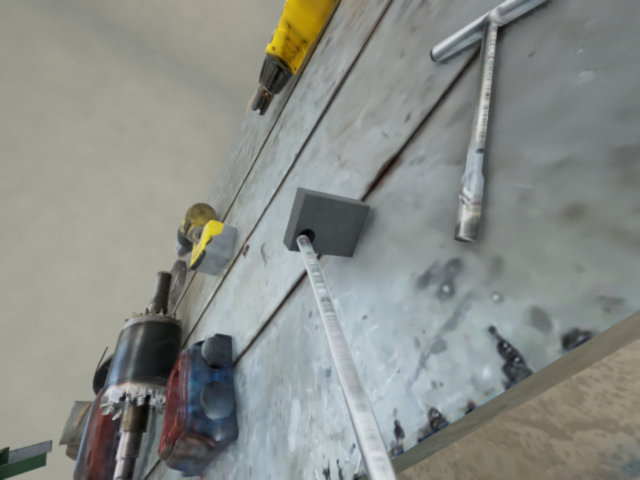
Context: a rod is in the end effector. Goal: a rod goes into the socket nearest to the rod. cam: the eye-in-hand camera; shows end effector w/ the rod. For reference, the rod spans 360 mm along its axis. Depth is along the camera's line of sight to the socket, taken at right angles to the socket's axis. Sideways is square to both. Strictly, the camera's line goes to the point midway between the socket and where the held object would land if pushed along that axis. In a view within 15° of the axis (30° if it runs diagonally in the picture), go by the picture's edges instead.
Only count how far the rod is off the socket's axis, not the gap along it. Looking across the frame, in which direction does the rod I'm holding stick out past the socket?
To the left.

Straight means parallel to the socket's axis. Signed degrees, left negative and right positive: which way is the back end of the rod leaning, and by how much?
-10°

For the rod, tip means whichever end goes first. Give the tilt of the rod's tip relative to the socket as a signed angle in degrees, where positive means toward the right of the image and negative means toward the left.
+10°
